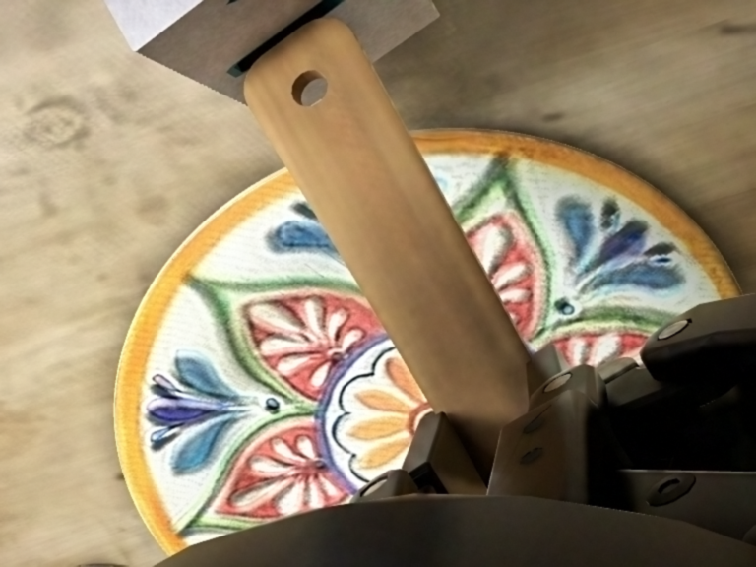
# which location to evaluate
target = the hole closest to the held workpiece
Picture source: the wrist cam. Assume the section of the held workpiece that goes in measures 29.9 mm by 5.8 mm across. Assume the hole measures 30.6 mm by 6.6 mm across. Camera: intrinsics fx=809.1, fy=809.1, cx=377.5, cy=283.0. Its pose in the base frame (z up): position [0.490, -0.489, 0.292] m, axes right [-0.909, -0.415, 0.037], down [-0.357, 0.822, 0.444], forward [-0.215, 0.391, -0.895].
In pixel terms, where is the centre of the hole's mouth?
(289, 32)

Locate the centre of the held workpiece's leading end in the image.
(286, 44)

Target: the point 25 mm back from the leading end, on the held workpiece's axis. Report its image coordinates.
(335, 129)

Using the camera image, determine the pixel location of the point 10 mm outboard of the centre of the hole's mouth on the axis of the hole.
(309, 67)

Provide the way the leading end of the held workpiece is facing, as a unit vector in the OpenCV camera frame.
[-0.47, -0.85, 0.23]

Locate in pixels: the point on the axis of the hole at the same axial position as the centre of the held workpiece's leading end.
(293, 40)

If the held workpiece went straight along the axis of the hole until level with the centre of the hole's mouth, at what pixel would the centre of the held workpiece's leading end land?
(282, 37)

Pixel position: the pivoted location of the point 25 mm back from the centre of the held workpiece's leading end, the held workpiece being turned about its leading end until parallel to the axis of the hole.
(338, 132)

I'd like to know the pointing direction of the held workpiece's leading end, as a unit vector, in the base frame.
[0.68, -0.41, -0.61]

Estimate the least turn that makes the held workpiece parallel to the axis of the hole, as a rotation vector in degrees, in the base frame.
[-4, -6, 0]

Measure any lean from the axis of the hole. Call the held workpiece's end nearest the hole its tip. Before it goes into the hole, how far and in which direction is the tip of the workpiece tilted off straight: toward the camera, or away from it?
7° away from the camera

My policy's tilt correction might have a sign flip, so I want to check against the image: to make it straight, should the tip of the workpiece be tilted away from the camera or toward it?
The tip should be tilted toward the camera.

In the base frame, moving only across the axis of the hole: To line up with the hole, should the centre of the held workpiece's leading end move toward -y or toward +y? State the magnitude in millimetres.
-y, 1.5 mm
